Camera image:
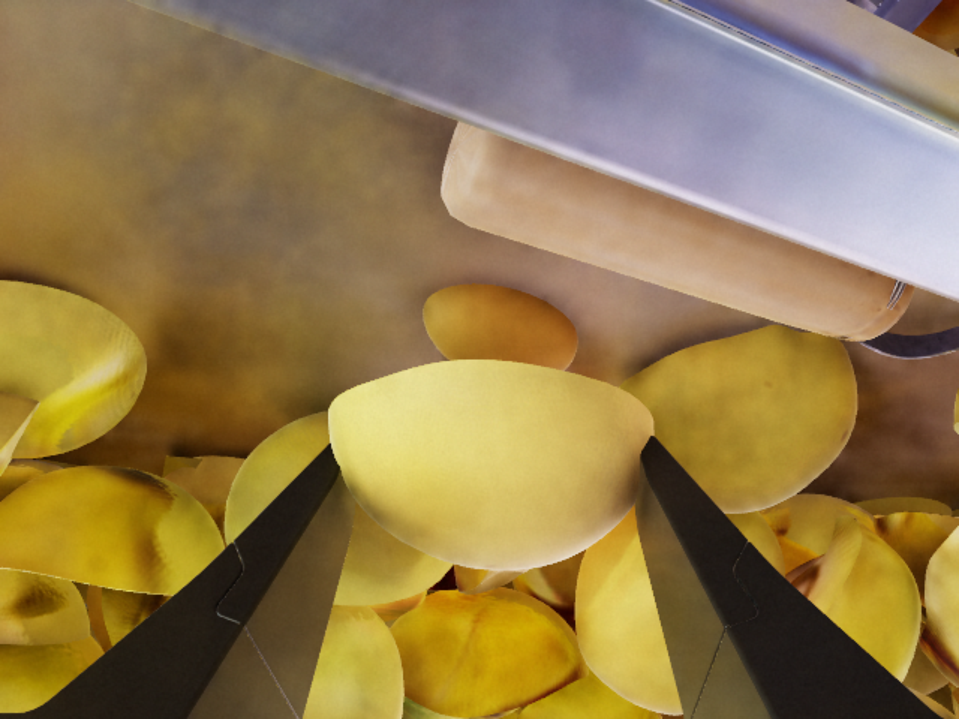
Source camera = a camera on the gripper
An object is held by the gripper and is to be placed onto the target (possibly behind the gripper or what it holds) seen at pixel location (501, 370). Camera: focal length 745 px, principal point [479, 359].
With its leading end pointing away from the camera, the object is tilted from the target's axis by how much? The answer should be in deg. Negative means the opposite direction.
-8.9
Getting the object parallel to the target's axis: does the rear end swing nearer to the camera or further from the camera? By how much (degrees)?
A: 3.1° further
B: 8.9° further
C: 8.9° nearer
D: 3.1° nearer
C
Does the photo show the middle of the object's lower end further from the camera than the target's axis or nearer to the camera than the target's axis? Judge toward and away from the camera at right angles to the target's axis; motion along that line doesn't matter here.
nearer
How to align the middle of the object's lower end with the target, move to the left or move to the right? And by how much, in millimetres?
right, 2 mm
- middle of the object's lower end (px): [494, 427]
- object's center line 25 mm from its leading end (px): [497, 545]
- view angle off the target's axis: 55.1°
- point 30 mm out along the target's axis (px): [502, 486]
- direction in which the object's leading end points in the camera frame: [-0.01, -0.89, 0.45]
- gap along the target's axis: 20 mm
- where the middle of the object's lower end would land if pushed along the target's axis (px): [493, 350]
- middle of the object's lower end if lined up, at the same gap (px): [502, 445]
